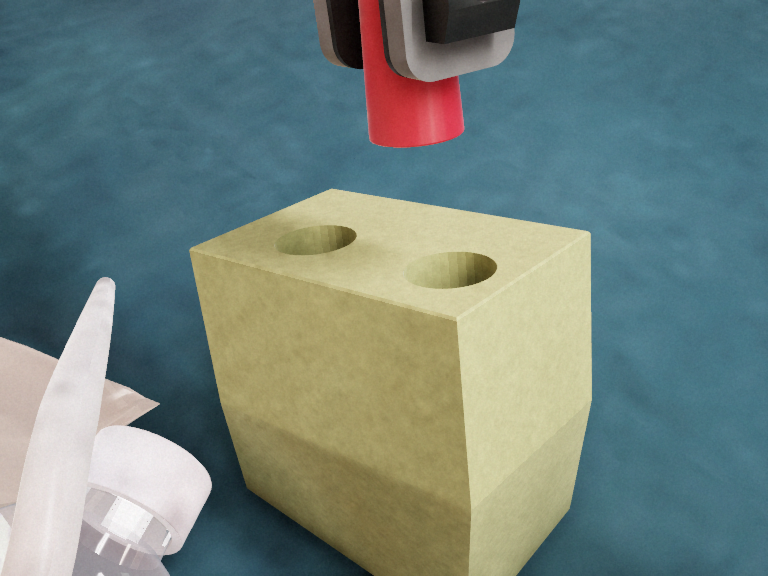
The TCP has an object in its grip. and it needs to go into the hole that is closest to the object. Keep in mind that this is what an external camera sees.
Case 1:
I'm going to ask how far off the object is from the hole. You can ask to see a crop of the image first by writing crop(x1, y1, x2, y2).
crop(260, 20, 580, 340)
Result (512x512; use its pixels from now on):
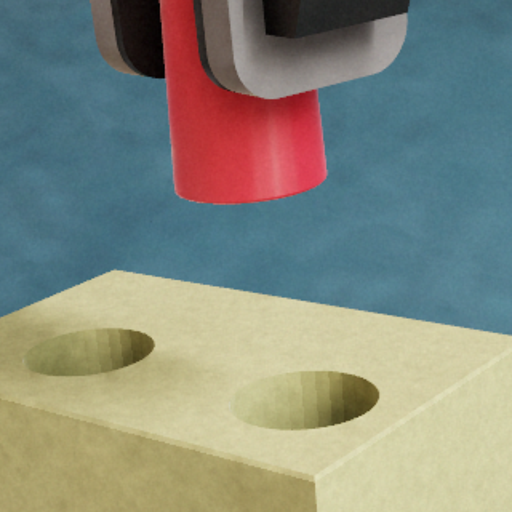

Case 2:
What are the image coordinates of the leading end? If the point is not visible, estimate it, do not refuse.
(250, 183)

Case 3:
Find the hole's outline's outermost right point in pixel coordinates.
(379, 392)

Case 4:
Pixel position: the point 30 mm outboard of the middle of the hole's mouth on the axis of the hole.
(284, 157)

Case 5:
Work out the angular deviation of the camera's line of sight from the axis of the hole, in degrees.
67°

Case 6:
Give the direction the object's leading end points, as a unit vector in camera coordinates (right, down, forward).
[0.11, 0.91, 0.40]

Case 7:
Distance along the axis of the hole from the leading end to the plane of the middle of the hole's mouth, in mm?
27.4 mm

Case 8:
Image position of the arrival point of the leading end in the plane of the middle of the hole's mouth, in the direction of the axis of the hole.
(270, 402)

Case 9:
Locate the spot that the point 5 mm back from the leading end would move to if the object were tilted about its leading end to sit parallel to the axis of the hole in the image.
(246, 140)

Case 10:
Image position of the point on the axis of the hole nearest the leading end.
(286, 179)

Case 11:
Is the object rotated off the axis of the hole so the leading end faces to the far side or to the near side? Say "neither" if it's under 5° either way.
neither

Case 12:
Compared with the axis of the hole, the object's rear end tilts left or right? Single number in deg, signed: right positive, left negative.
0

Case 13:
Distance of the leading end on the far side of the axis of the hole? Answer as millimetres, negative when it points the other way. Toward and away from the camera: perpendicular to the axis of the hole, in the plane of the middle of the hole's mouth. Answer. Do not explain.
-0.3
